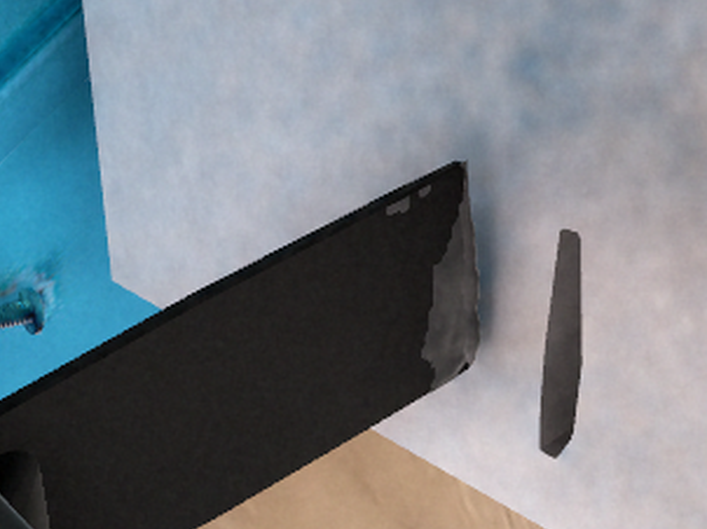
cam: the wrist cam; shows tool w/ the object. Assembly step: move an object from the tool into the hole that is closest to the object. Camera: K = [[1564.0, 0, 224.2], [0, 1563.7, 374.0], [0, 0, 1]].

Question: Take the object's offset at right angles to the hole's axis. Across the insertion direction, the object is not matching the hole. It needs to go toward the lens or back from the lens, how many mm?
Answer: Toward the lens, 1.7 mm.
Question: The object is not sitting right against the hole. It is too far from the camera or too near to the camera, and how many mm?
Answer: Too far from the camera, by 1.7 mm.
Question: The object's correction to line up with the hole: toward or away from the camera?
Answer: Toward
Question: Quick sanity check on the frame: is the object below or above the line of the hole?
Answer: Above
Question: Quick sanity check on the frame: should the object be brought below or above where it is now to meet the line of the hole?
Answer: Below
